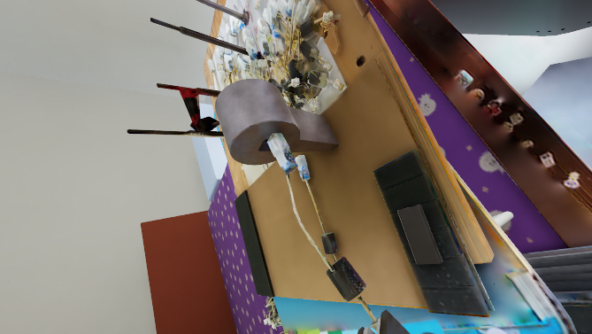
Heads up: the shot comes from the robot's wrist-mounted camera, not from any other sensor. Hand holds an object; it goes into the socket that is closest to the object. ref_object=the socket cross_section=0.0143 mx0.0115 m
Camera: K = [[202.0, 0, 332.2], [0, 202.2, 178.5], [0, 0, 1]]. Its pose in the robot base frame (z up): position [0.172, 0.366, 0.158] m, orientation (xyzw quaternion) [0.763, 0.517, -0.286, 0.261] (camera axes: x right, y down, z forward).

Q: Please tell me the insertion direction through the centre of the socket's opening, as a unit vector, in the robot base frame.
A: [-0.98, -0.22, 0.00]

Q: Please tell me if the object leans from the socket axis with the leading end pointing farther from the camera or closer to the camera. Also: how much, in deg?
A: 2 deg closer

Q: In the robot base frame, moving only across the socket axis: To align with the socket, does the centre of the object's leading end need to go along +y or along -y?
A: -y

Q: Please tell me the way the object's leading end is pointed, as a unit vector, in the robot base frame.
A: [-0.97, -0.24, 0.10]

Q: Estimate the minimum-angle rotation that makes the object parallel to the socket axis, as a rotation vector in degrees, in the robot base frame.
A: [1, -6, -1]

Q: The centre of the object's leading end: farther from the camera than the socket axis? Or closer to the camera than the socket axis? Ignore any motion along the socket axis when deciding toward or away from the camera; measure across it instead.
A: closer

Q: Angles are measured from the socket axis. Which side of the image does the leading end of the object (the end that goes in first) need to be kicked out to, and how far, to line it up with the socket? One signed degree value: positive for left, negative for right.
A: -5°

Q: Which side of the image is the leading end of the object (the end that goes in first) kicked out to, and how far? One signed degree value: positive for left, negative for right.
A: 5°

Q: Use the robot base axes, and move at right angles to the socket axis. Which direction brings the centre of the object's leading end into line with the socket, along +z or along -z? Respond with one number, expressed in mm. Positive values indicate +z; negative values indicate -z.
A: 1

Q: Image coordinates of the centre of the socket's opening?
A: (267, 145)

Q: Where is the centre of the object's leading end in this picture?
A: (274, 137)

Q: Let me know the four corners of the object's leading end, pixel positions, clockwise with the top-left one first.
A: (271, 132), (282, 132), (276, 142), (265, 143)

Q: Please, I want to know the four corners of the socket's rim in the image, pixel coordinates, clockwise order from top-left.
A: (264, 139), (278, 140), (271, 151), (257, 151)

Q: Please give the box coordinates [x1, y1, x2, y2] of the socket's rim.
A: [257, 139, 278, 151]

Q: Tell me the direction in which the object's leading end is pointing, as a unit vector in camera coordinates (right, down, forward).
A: [-0.51, -0.82, 0.26]

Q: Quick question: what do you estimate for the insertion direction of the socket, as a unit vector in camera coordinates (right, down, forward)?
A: [-0.43, -0.85, 0.31]

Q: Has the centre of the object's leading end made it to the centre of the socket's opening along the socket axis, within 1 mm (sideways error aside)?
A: yes

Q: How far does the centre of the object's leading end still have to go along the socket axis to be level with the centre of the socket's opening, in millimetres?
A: 1 mm

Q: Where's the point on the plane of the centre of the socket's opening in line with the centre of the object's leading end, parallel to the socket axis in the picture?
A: (273, 137)

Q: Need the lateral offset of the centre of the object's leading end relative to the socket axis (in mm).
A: 10
